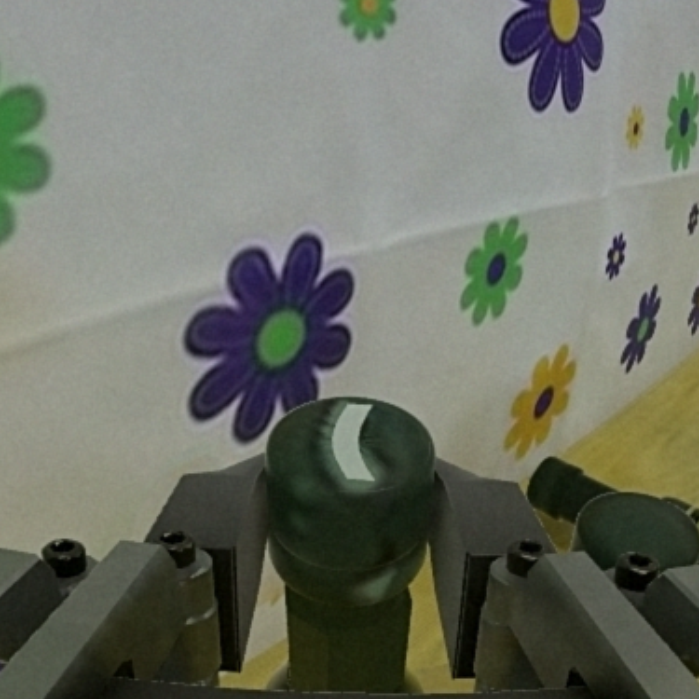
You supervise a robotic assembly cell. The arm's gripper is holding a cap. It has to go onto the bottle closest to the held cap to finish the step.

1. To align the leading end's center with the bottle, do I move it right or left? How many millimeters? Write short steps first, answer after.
Leading end at (347, 551), bottle at (346, 588)
Gap along the axis ≈ 4.4 mm
Pushed straight on, it lands at (346, 568)
Its miss has a component of 0.5 px left
Scale that way ≈ 4.95 px/mm
Offset = 0.5 / 4.95 = 0.1 mm
Answer: right, 0.1 mm

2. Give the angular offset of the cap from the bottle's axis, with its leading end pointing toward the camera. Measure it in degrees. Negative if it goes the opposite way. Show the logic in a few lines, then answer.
Leading end at (347, 551)
20 mm back along its center line: (349, 476)
If it were straight, that would be at (348, 470)
The difference has a component of 5.4 px toward the camera
At about 3.05 px/mm, that's 5.4 / 3.05 = 1.8 mm
Its top leans asin(1.8 / 20) = 5° that way, so its leading end points away from the camera
Answer: -5

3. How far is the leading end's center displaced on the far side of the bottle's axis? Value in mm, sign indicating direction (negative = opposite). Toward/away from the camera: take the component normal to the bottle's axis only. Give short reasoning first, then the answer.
Leading end at (347, 551), bottle at (346, 588)
Gap along the axis ≈ 4.4 mm
Pushed straight on, it lands at (346, 568)
Its miss has a component of 20.9 px away from the camera
Scale that way ≈ 3.32 px/mm
Offset = 20.9 / 3.32 = 6.3 mm
Answer: 6.3
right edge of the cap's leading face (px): (423, 553)
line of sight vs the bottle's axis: 46 degrees
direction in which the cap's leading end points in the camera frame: [-0.01, 0.86, 0.51]
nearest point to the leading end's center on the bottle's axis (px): (347, 572)
